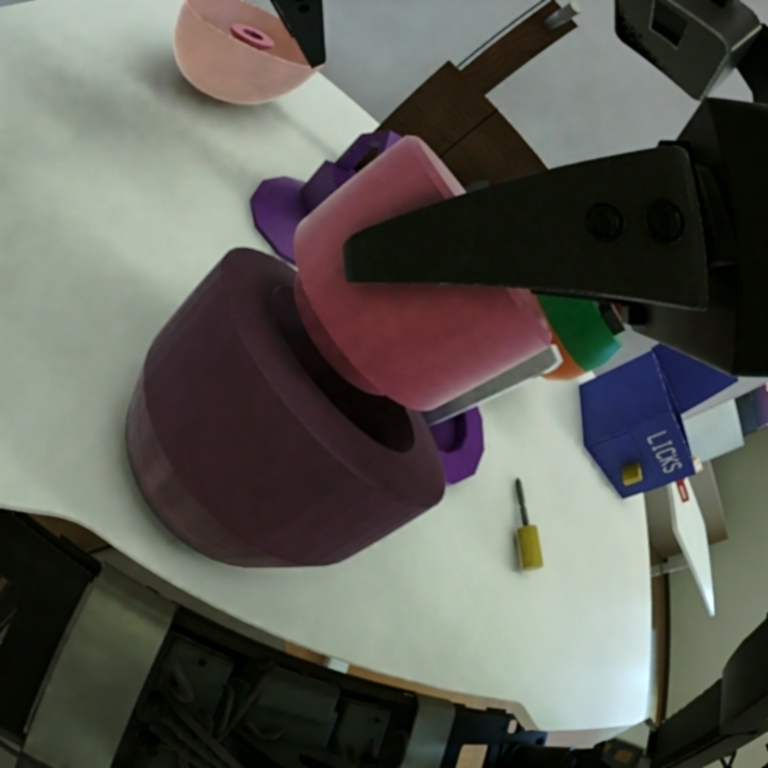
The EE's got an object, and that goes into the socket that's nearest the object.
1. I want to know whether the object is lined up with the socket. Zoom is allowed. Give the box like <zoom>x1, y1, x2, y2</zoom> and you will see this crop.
<zoom>130, 180, 550, 600</zoom>
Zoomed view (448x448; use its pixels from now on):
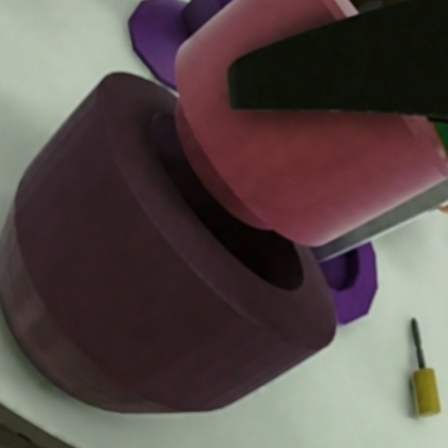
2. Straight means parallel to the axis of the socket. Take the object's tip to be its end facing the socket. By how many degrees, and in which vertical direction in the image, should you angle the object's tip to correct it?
5° down
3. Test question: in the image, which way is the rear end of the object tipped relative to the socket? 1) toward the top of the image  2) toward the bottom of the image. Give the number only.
2
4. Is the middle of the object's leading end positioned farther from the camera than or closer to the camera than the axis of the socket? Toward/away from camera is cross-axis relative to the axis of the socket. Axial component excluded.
closer
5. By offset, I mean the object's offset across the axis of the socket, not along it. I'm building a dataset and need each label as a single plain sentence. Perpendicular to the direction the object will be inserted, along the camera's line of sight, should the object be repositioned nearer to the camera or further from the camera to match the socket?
It should be repositioned further from the camera.
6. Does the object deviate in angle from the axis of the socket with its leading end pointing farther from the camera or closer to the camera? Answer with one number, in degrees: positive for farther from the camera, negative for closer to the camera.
15
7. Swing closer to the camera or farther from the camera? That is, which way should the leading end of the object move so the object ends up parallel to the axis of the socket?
closer
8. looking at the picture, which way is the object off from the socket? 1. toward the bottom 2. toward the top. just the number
2
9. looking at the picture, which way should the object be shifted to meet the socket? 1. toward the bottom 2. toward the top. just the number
1
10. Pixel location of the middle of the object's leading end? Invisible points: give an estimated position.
[236, 155]
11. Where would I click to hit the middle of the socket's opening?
[233, 196]
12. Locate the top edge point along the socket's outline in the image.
[162, 112]
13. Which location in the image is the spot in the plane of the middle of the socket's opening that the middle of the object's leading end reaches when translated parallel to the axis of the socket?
[211, 177]
